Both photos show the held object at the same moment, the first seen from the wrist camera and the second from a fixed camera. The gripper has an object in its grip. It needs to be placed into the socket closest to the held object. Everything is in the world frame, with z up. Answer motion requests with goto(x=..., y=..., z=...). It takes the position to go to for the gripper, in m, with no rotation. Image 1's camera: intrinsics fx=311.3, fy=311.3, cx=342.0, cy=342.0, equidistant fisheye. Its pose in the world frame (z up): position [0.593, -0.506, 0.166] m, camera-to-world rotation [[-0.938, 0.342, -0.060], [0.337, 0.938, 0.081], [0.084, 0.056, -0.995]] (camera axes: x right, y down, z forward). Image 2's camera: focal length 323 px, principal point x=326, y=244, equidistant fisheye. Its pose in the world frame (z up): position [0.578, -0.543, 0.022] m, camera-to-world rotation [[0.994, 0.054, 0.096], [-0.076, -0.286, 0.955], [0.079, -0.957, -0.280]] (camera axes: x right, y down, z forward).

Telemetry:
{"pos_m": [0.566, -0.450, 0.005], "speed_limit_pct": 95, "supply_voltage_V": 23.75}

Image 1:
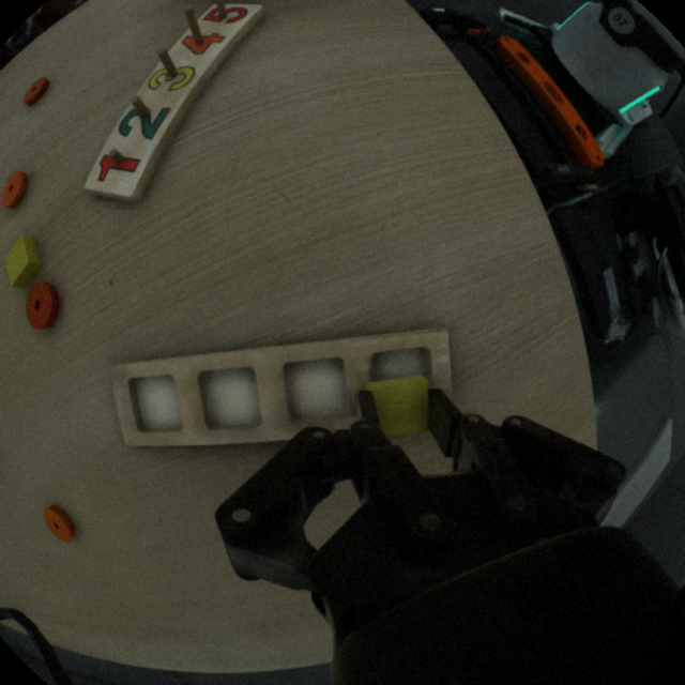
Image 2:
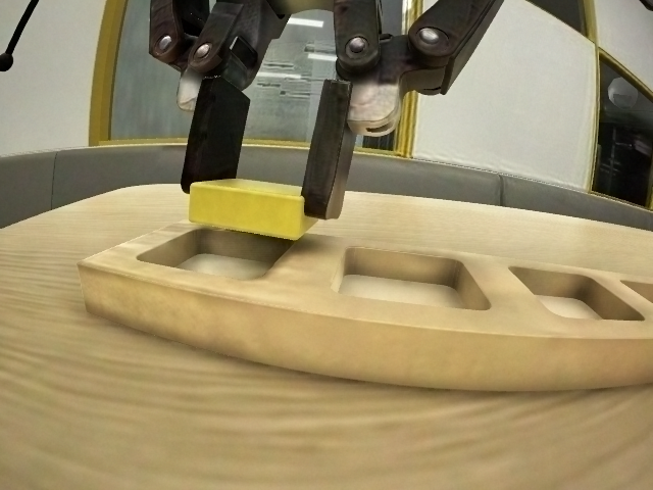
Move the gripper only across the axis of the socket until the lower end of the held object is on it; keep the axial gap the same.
goto(x=0.557, y=-0.460, z=0.005)
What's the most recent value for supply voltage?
23.75 V
